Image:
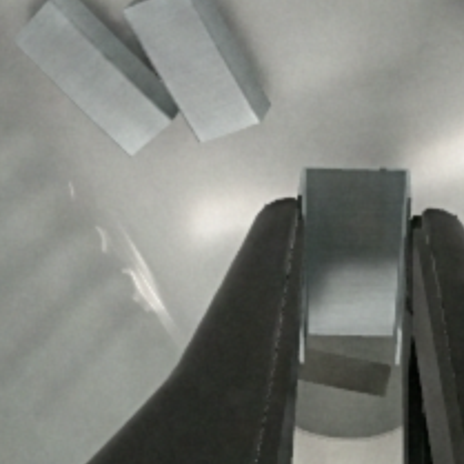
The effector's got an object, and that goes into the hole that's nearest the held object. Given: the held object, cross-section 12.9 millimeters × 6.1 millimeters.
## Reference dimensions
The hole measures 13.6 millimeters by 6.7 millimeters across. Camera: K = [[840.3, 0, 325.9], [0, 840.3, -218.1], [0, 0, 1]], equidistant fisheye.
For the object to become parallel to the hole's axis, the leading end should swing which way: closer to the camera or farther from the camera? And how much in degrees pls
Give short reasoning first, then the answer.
If it were straight, the object would be seen about 44° from end-on
It's seen about 43° from end-on
Its tail end leans 44 - 43 = 1° closer to the camera, so its leading end points farther from the camera
Answer: 1 degree closer

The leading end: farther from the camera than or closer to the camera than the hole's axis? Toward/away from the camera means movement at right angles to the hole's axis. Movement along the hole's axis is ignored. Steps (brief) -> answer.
Leading end at (350, 348), hole at (341, 371)
Gap along the axis ≈ 7.5 mm
Pushed straight in, it lands at (343, 382)
Its miss has a component of 9.9 px closer to the camera
Scale that way ≈ 4.95 px/mm
Offset = 9.9 / 4.95 = 2.0 mm
Answer: closer

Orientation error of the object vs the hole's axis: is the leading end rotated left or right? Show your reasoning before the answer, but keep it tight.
Leading end at (350, 348)
20 mm back along its center line: (353, 241)
If it were straight, that would be at (371, 241)
The difference has a component of 17.4 px left
At about 8.21 px/mm, that's 17.4 / 8.21 = 2.1 mm
Its tail end leans asin(2.1 / 20) = 6° that way, so its leading end points right
Answer: right

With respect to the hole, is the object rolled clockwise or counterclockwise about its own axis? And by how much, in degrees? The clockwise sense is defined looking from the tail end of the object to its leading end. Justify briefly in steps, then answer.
Across its leading end, its midline runs from (301, 346) to (398, 348)
Matched to the hole, that would run from (302, 341) to (398, 353)
So it's rolled about 9° counterclockwise
Answer: 9 degrees counterclockwise
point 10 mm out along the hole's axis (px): (350, 325)
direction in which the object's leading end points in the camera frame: [-0.01, 0.99, 0.15]
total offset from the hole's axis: 2.1 mm
